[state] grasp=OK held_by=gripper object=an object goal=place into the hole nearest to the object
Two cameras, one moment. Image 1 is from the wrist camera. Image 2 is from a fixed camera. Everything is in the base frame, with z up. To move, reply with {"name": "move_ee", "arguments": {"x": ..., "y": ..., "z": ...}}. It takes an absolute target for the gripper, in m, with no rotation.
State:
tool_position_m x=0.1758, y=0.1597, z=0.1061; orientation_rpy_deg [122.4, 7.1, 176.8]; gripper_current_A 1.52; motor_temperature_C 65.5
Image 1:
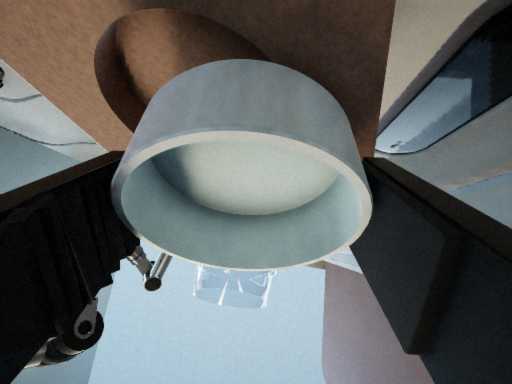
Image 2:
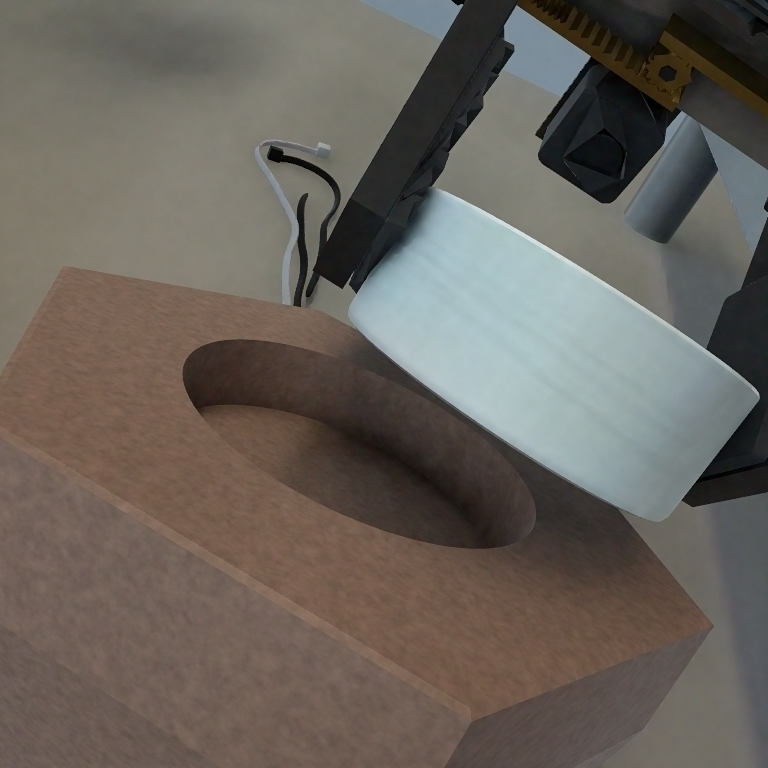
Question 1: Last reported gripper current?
1.52 A
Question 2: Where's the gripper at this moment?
x=0.1758, y=0.1597, z=0.1061
